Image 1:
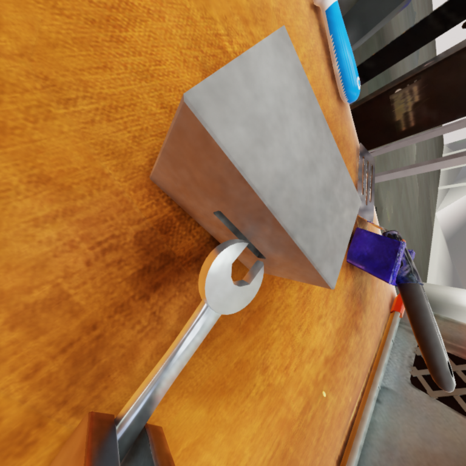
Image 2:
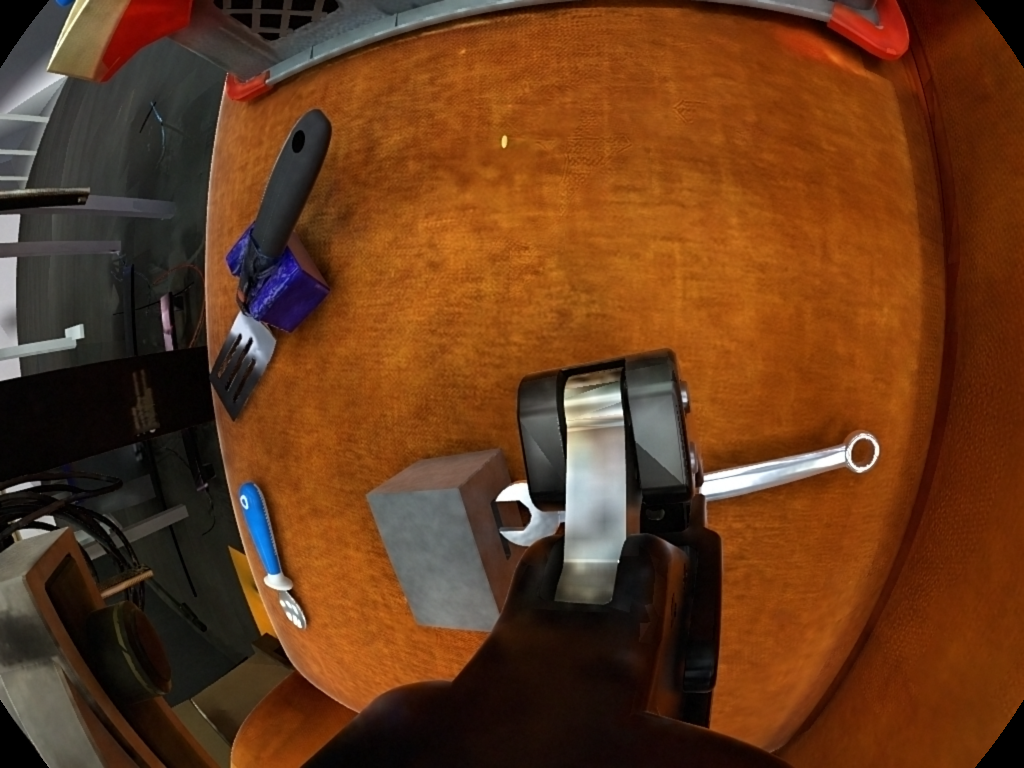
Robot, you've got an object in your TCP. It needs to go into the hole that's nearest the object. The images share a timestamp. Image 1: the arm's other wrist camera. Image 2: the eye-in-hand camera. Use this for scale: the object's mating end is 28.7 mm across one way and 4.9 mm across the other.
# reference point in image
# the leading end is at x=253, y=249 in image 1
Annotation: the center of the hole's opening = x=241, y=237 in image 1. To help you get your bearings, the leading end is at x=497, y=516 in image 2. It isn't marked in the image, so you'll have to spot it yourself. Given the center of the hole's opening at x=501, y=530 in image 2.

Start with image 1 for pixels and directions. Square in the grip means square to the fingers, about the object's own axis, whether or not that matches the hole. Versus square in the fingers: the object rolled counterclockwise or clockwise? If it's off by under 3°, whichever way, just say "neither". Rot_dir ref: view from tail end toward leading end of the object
Clockwise

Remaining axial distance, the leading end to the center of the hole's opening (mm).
0.7 mm

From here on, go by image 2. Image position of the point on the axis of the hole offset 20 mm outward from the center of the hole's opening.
x=544, y=527

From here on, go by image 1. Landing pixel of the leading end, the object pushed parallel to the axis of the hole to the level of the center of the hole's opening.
x=254, y=248

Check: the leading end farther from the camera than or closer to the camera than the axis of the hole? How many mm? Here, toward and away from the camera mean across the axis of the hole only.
Farther, 3.0 mm

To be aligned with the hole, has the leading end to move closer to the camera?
Yes

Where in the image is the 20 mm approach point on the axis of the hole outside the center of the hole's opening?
x=213, y=281

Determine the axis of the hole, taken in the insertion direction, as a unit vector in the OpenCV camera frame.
[0.52, -0.76, 0.38]

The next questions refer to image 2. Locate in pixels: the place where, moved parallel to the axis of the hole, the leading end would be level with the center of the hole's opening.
x=495, y=516

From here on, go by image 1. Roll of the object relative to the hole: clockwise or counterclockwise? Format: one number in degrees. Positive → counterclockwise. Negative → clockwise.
-9

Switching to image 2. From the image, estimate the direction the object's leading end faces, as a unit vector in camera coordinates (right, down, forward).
[-0.95, 0.18, 0.26]

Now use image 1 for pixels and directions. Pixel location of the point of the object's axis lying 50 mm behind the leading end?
x=166, y=372

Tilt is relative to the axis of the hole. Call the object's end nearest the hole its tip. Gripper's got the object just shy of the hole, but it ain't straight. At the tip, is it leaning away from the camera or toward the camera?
Toward

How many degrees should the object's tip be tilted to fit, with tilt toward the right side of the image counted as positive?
-5°

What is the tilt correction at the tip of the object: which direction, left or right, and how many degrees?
Left, 5°
